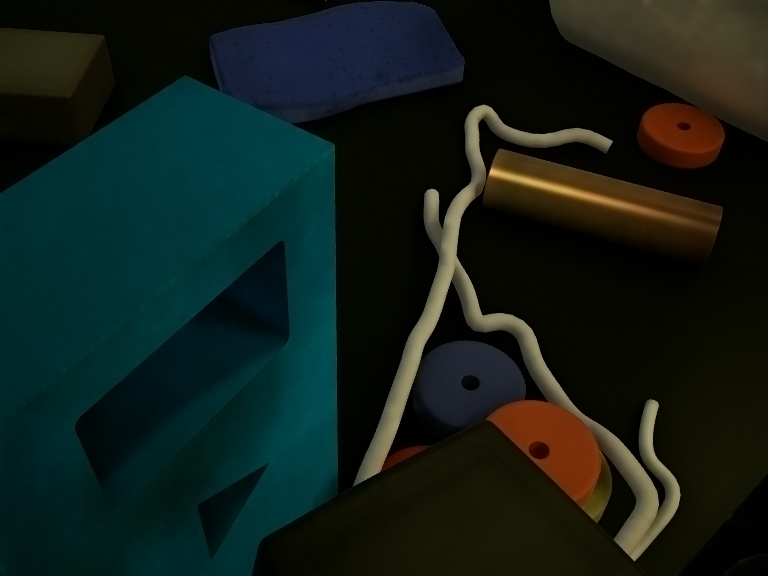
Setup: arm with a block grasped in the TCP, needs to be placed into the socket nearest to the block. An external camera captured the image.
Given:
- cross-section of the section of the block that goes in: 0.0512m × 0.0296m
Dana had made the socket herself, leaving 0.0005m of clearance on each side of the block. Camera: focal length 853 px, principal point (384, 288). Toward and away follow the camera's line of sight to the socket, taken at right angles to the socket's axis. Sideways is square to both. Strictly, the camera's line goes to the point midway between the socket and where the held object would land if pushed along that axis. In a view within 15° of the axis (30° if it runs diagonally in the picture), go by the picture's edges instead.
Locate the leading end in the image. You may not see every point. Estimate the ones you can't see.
(363, 518)
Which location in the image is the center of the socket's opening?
(199, 374)
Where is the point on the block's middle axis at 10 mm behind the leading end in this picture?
(399, 562)
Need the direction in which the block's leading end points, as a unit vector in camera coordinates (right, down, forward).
[-0.61, -0.60, 0.51]
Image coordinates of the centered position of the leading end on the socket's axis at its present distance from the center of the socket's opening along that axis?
(375, 485)
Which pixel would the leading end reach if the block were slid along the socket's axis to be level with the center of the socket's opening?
(192, 406)
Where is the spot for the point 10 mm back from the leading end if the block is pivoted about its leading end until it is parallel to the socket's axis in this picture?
(412, 549)
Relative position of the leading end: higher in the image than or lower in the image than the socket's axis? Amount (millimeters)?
Lower, 5.8 mm
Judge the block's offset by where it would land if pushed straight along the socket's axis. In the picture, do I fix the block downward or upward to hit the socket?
Fix it upward in the picture.
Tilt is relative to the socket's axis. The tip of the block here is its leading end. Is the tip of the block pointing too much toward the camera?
No
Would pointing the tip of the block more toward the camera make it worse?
No
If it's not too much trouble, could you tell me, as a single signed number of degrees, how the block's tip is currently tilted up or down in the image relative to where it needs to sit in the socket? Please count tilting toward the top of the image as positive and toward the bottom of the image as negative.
+17°
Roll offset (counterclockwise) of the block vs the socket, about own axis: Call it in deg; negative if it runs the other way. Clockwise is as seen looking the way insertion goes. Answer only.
-13
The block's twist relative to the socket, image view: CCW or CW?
CW
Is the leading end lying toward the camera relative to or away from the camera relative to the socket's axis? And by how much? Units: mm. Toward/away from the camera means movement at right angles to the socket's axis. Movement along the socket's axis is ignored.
Away, 4.5 mm
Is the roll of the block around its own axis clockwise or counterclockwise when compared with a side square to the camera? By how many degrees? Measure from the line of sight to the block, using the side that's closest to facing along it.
Clockwise, 31 deg
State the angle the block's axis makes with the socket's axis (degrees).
18 deg
